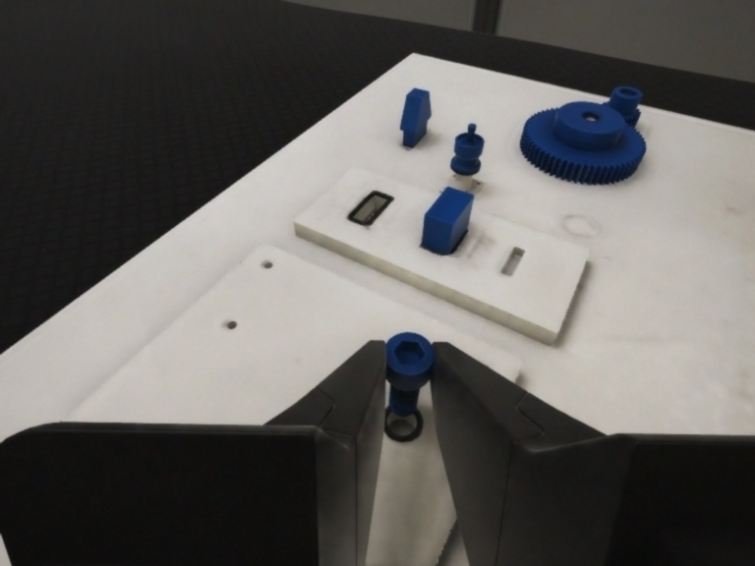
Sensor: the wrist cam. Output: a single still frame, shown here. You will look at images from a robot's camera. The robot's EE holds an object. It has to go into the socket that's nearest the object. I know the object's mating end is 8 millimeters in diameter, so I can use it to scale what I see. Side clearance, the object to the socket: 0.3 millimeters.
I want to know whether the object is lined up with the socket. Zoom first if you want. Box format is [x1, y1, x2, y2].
[330, 310, 470, 450]
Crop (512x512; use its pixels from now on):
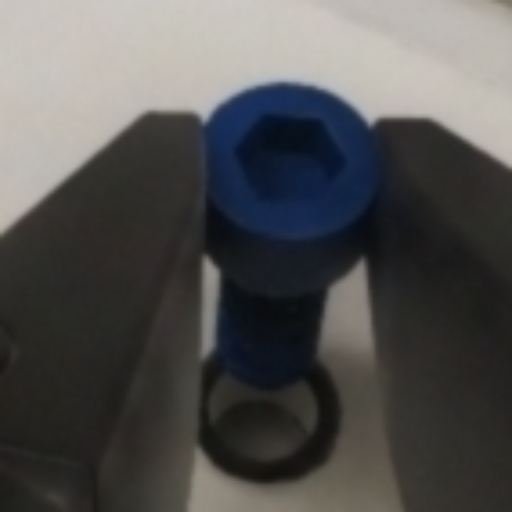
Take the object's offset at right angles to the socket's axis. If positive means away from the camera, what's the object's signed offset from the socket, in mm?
+3.1 mm
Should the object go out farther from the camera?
No
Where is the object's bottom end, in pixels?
(265, 345)
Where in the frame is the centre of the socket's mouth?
(262, 407)
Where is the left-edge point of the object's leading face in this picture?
(215, 339)
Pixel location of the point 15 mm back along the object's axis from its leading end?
(277, 252)
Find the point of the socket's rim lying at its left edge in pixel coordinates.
(207, 400)
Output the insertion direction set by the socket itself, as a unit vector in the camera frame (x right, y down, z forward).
[0.00, 0.66, 0.75]
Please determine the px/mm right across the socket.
12.5
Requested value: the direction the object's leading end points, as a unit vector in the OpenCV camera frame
[-0.01, 0.66, 0.75]
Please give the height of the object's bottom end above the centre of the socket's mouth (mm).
4.5
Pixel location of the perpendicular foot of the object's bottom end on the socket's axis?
(265, 382)
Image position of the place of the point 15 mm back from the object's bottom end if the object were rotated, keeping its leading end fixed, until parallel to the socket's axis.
(274, 252)
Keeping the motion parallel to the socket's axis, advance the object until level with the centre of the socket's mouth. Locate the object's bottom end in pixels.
(263, 370)
